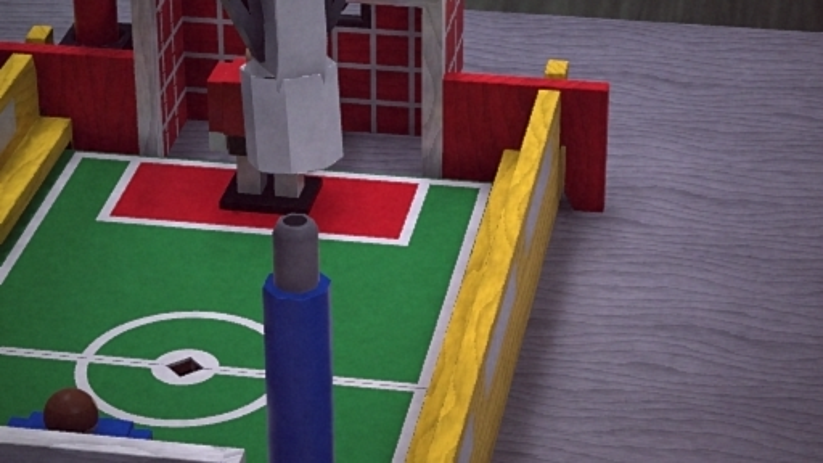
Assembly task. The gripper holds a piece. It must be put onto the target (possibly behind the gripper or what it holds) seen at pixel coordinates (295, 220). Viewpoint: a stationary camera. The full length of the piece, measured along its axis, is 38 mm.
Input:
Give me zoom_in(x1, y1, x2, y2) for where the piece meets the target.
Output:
zoom_in(80, 0, 430, 350)
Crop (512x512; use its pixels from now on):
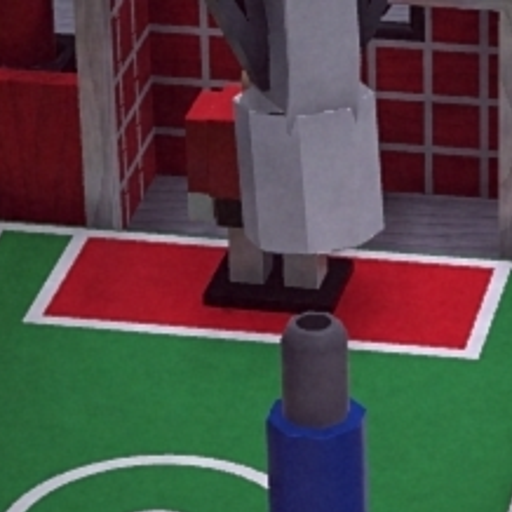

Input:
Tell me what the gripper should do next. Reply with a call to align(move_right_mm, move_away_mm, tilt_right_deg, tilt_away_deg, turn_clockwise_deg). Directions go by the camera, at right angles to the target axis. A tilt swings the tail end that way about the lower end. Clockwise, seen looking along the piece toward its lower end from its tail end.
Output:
align(-0.3, 0.6, 3, -8, 0)

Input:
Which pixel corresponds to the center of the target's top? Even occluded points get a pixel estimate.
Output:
(313,322)

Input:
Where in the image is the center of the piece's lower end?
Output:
(314,233)

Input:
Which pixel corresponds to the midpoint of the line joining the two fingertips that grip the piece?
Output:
(301,81)

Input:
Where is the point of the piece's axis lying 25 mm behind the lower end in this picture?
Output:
(298,38)

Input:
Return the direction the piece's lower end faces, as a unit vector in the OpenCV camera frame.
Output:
[0.06, 0.93, 0.35]

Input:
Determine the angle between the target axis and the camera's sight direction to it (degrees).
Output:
62°

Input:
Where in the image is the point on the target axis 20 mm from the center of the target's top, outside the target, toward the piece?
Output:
(310,178)

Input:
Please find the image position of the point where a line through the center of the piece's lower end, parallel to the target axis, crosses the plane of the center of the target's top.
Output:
(316,324)
